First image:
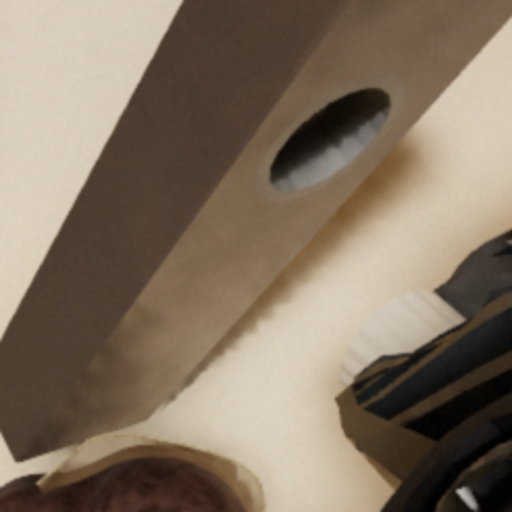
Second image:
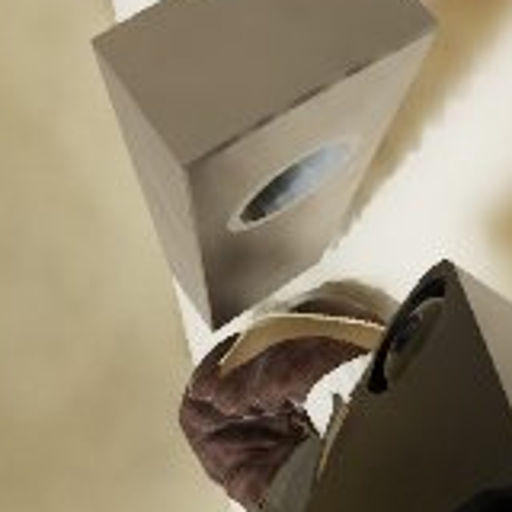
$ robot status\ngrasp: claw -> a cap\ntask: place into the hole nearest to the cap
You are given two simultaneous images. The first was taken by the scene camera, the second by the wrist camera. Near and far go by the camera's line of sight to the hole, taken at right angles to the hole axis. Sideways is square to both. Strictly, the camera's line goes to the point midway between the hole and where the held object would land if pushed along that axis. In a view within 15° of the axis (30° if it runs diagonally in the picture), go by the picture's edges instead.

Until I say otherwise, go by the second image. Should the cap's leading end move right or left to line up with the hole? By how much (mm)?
right, 9.4 mm
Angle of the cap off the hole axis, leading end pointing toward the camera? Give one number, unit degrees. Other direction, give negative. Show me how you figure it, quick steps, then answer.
If it were straight, the cap would be seen about 92° from end-on
It's seen about 66° from end-on
Its tail end leans 92 - 66 = 26° toward the camera, so its leading end points away from the camera
Answer: -26
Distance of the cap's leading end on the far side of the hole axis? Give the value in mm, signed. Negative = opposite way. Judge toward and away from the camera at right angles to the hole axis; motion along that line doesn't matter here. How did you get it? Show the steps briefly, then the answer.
The second image: leading end at (355, 385), hole at (295, 183)
The first image: leading end at (392, 347), hole at (330, 143)
Let g be the gap along the axis, d the offset away from the second image's camera, and s the offset to the right in the second image
s ≈ -9.4 mm
In the second image it looks 27.5 mm out along the axis: 0.97 g + 0.23 d + 0.01 s = 27.5
In the first image it looks -7.7 mm across the axis (right is positive): -0.75 d + 0.66 s = -7.7
Solving: g = 28.0 mm, d = 2.0 mm
Answer: 2.0
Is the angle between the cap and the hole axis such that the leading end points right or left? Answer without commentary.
right
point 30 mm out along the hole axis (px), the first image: (465, 329)
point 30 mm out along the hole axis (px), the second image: (420, 359)
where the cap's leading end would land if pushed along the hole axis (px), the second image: (242, 224)
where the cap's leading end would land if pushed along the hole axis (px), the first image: (268, 167)
